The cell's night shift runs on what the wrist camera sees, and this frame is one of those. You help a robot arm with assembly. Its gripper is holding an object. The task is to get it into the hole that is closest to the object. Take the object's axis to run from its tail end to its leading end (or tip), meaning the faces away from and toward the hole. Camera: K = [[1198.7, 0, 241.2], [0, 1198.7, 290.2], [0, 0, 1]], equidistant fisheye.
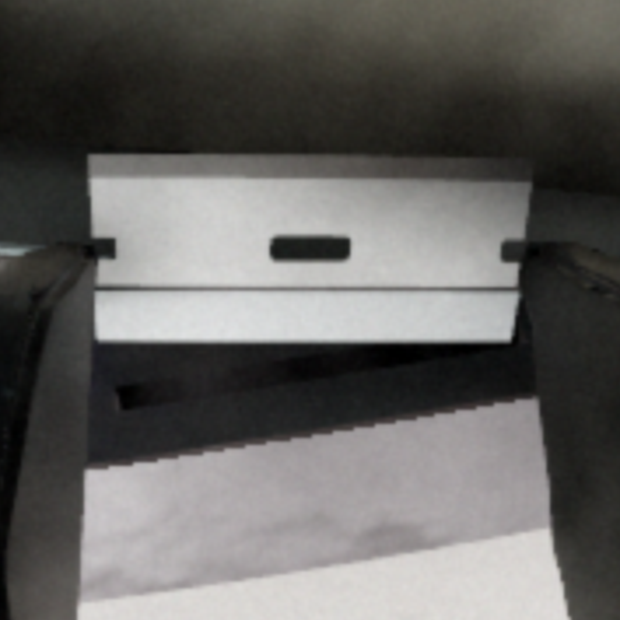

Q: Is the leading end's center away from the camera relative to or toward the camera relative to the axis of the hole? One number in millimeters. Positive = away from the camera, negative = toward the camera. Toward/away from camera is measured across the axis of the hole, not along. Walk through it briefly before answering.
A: Leading end at x=305, y=341, hole at x=319, y=366
Gap along the axis ≈ 7.1 mm
Pushed straight in, it lands at x=314, y=399
Its miss has a component of 32.5 px toward the camera
Scale that way ≈ 6.11 px/mm
Offset = 32.5 / 6.11 = 5.3 mm
So: -5.3
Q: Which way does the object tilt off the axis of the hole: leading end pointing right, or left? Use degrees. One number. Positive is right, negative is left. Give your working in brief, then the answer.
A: Leading end at x=305, y=341
10 mm back along its center line: x=310, y=249
If it were straight, that would be at x=291, y=250
The difference has a component of 18.4 px right
At about 11.21 px/mm, that's 18.4 / 11.21 = 1.6 mm
Its tail end leans asin(1.6 / 10) = 9° that way, so its leading end points left
So: -9
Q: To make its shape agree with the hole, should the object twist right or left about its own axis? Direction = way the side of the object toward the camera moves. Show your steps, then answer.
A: Across its leading end, its midline runs from x=97, y=340 to x=509, y=341
Matched to the hole, that would run from x=97, y=346 to x=506, y=334
So it's rolled about 3° left
So: right
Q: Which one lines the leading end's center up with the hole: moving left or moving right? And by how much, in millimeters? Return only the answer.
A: right, 1.0 mm
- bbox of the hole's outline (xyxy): [114, 320, 528, 411]
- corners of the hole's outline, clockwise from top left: x=115, y=386, x=517, y=320, x=528, y=343, x=114, y=411
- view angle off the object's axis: 55°
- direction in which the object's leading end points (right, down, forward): [-0.01, 0.84, 0.55]
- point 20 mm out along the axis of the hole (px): x=293, y=192
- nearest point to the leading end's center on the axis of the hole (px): x=311, y=308
